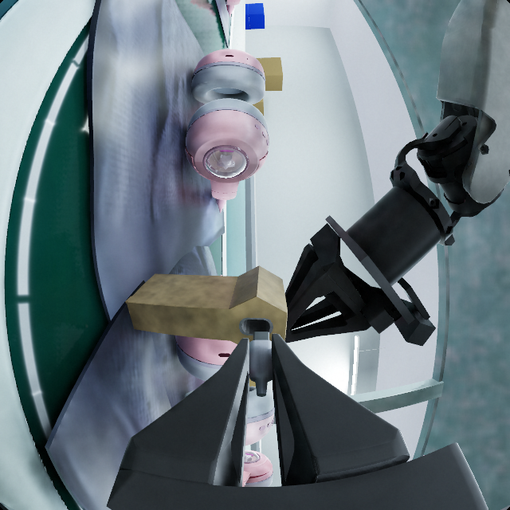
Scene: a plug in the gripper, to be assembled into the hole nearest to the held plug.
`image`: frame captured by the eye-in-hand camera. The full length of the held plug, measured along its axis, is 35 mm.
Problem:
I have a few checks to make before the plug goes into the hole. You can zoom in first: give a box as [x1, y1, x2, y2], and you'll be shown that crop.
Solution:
[210, 290, 340, 420]
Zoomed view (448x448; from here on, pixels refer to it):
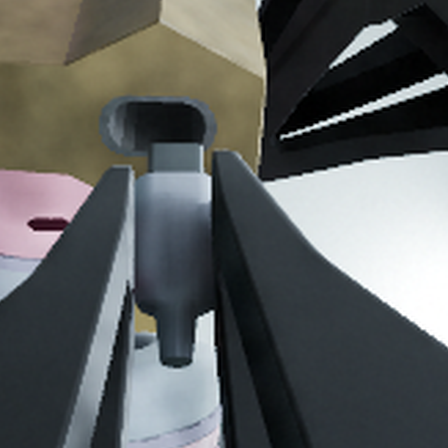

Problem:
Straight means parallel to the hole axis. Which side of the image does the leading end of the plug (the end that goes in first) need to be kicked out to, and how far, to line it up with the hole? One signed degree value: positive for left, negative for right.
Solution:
-2.3°

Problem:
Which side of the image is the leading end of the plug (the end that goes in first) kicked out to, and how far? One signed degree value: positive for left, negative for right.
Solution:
2.3°

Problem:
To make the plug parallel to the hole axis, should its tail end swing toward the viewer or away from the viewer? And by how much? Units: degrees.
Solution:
toward, 17.4 degrees

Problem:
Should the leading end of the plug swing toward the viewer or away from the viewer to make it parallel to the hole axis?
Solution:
away

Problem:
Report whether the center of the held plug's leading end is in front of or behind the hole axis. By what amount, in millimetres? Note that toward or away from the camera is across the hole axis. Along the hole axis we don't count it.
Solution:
in front, 0.2 mm
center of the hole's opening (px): (157, 127)
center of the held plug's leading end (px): (175, 148)
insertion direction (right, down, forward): [0.04, -0.29, 0.96]
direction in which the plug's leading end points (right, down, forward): [0.01, -0.57, 0.82]
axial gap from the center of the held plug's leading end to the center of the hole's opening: 5.7 mm
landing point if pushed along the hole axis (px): (176, 127)
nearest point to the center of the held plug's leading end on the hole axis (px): (156, 148)
